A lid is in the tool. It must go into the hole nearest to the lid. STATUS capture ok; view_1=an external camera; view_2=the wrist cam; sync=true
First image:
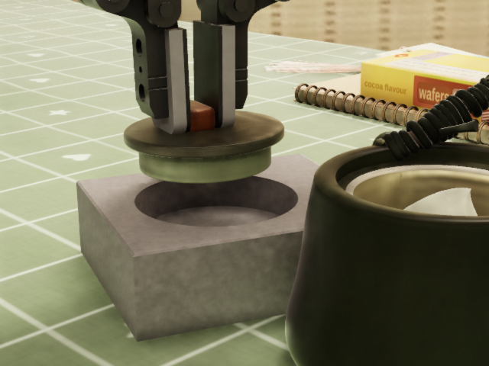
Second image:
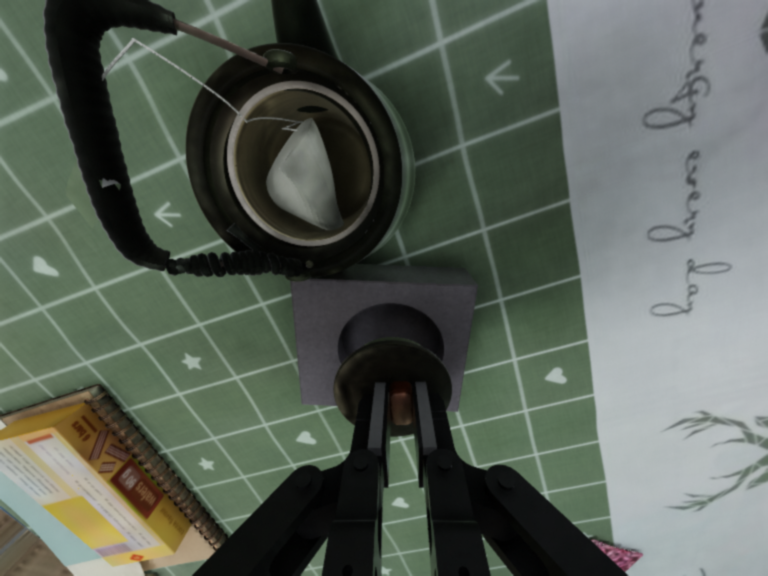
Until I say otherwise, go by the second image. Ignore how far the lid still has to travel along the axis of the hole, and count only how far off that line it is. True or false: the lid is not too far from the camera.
False

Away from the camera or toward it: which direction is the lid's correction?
Toward the camera.

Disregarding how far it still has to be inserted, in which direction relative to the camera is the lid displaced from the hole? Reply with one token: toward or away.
away

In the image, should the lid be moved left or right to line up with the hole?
Left

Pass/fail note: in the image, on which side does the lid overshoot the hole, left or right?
Right
